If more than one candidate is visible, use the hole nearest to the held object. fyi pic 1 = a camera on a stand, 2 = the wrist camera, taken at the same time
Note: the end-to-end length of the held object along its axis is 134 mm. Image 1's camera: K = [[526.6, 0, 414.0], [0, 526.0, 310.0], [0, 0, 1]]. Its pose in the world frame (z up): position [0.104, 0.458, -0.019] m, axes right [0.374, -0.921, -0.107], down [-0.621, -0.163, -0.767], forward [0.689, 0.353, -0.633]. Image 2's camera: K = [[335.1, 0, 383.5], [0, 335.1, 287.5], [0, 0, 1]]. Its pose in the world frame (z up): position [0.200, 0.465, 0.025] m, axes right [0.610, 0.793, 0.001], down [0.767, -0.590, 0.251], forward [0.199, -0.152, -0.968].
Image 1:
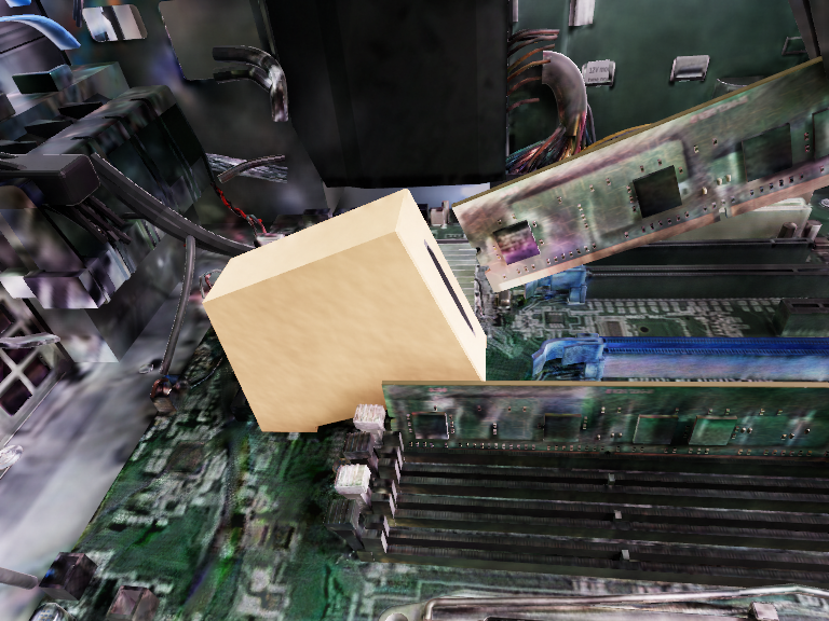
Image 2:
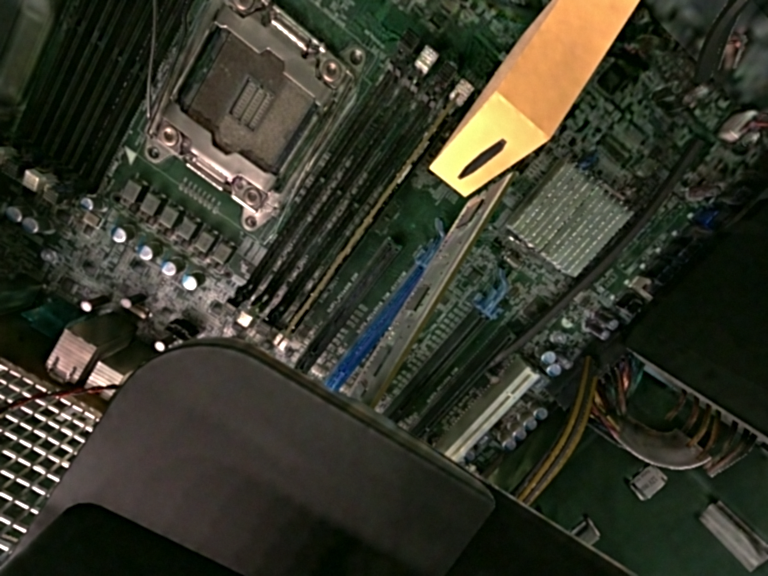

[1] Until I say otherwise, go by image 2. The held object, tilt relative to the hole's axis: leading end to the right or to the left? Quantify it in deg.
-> 2° left

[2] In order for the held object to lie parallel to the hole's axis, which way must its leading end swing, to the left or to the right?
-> Right

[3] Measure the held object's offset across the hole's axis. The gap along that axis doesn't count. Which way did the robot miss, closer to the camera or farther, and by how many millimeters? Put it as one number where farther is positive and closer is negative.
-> -3.3 mm

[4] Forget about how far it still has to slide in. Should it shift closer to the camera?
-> No
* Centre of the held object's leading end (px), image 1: (474, 251)
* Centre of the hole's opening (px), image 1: (451, 291)
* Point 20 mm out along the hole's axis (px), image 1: (521, 269)
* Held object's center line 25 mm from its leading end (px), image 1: (563, 218)
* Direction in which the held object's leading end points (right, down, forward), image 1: [-0.89, 0.30, 0.34]
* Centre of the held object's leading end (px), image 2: (490, 188)
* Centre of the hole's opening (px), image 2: (478, 162)
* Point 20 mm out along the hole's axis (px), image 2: (449, 204)
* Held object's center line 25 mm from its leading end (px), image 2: (454, 246)
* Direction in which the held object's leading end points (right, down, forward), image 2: [0.53, -0.83, 0.15]
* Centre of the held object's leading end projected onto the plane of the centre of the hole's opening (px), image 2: (502, 170)
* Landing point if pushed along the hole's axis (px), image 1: (445, 260)

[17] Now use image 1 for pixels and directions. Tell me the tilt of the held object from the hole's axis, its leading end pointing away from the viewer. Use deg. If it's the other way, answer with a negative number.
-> -1
